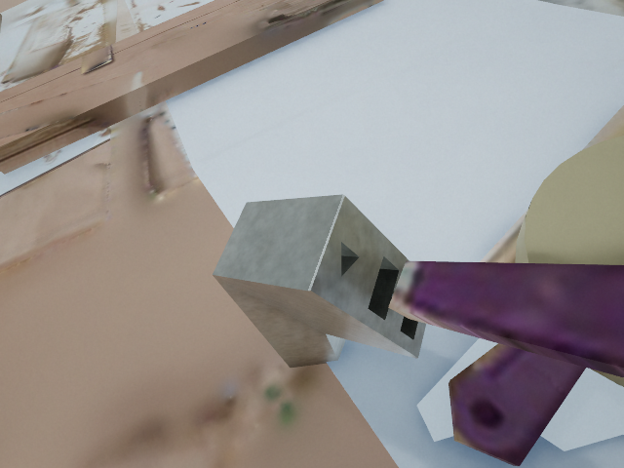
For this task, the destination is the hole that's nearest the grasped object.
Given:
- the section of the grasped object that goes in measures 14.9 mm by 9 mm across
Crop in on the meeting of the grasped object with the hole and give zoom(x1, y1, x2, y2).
zoom(244, 88, 624, 468)
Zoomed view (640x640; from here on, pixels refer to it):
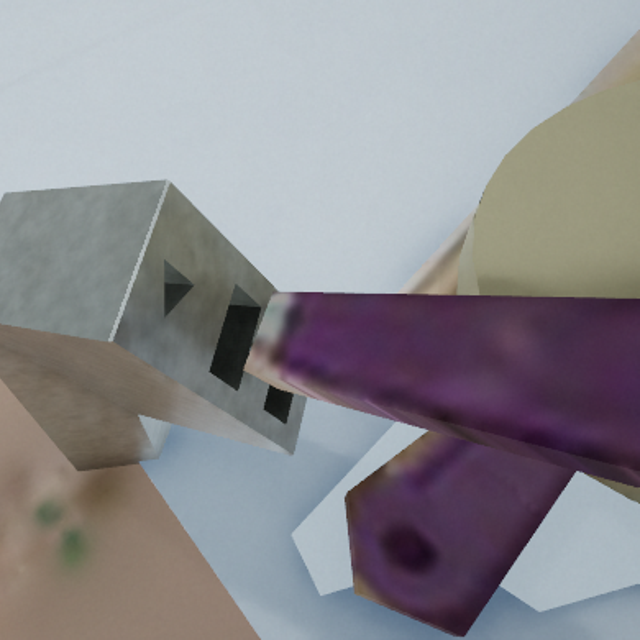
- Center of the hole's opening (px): (236, 337)
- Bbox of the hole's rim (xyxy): [209, 282, 261, 391]
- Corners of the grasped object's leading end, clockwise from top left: (269, 290), (301, 312), (277, 389), (243, 370)
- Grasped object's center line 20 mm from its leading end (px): (386, 357)
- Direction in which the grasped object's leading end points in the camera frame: [-0.56, 0.01, 0.83]
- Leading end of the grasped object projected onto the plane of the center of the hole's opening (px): (241, 336)

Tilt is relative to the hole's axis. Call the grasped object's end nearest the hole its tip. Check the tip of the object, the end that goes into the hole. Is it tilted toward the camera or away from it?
Away from it

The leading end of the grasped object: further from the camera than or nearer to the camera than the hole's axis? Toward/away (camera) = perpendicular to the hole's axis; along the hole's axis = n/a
Further

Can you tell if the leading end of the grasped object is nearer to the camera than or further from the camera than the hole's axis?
Further
